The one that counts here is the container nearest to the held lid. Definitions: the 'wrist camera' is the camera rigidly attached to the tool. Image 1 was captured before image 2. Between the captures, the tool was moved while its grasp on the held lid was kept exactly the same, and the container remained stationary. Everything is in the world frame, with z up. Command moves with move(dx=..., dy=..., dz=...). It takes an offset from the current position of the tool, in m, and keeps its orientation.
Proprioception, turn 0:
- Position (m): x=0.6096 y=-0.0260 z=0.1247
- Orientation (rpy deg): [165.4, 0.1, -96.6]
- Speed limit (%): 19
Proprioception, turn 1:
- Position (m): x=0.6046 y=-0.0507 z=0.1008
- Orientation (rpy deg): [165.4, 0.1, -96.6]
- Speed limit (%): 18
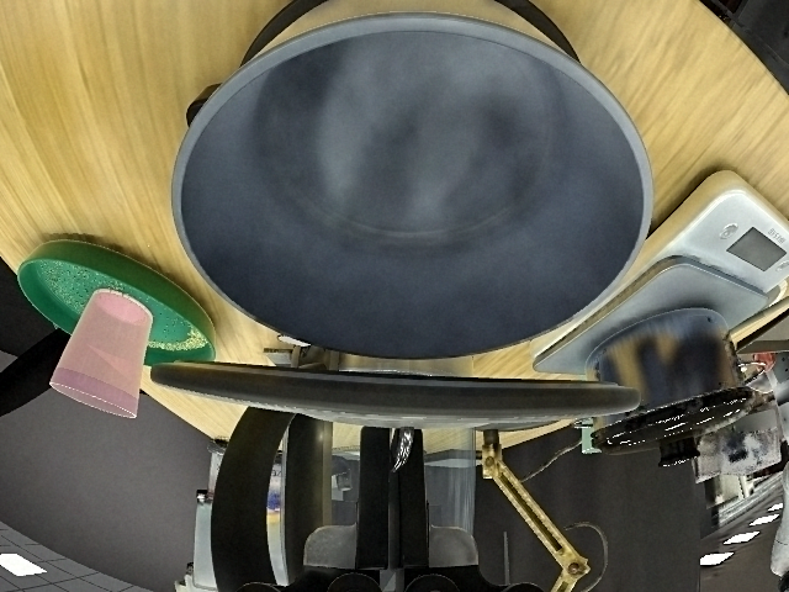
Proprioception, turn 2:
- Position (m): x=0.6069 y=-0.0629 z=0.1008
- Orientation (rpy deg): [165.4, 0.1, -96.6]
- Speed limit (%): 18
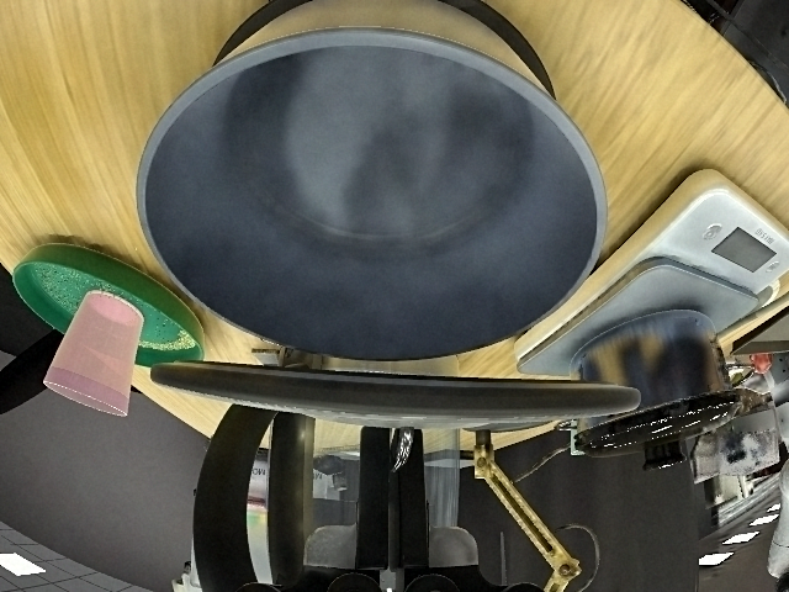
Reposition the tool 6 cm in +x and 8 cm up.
move(dx=0.0600, dy=0.0000, dz=0.0800)
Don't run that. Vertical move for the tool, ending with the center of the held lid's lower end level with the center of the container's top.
move(dx=0.0000, dy=0.0000, dz=-0.0245)
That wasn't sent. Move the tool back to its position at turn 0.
move(dx=0.0027, dy=0.0369, dz=0.0239)
